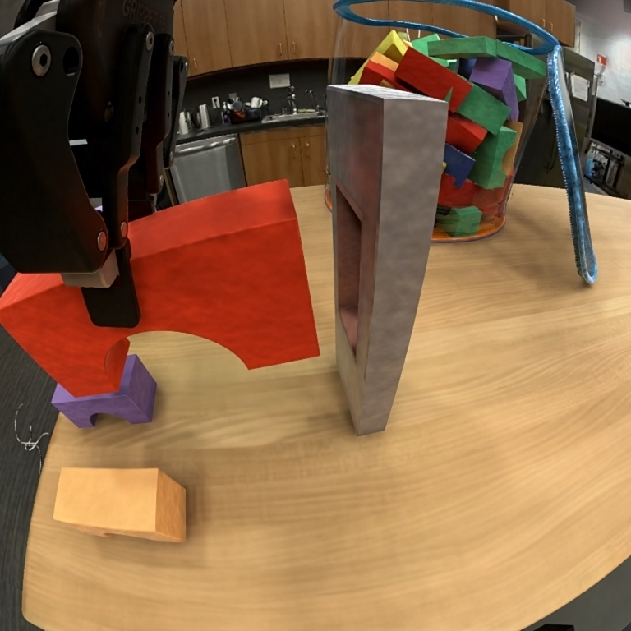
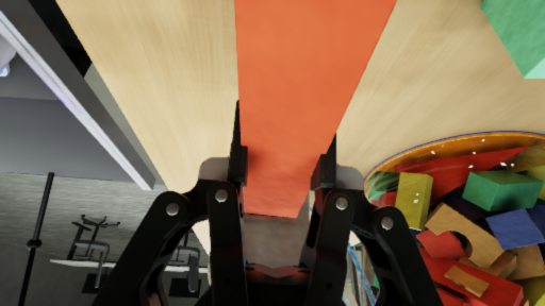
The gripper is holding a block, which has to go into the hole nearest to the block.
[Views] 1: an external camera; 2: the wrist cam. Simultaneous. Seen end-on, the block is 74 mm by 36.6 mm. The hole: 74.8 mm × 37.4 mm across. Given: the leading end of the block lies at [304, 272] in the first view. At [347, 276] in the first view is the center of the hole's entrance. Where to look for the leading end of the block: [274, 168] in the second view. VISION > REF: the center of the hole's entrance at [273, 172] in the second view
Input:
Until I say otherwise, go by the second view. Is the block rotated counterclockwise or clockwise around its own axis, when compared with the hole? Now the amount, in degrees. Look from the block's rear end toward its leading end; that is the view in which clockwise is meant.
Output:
clockwise, 1 degree
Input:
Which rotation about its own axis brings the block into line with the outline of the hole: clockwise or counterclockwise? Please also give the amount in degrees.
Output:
counterclockwise, 1 degree
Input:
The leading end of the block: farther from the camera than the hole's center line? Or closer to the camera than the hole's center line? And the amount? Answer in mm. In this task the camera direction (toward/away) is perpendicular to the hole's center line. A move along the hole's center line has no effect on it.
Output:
closer, 6.0 mm
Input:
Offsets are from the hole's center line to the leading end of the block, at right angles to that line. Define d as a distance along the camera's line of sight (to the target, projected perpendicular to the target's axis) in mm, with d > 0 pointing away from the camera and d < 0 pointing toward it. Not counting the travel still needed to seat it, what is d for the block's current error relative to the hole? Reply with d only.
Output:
-6.0
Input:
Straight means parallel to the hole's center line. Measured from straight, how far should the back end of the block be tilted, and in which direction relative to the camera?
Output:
3°, toward the camera
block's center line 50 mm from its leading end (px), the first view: [195, 296]
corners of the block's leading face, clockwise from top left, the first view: [286, 178], [297, 217], [320, 356], [308, 304]
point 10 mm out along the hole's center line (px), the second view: [274, 167]
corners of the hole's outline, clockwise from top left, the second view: [256, 133], [296, 137], [295, 218], [246, 214]
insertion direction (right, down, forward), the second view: [-0.06, 0.49, 0.87]
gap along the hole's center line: 19.1 mm
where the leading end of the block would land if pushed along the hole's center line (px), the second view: [272, 178]
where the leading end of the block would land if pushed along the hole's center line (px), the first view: [347, 266]
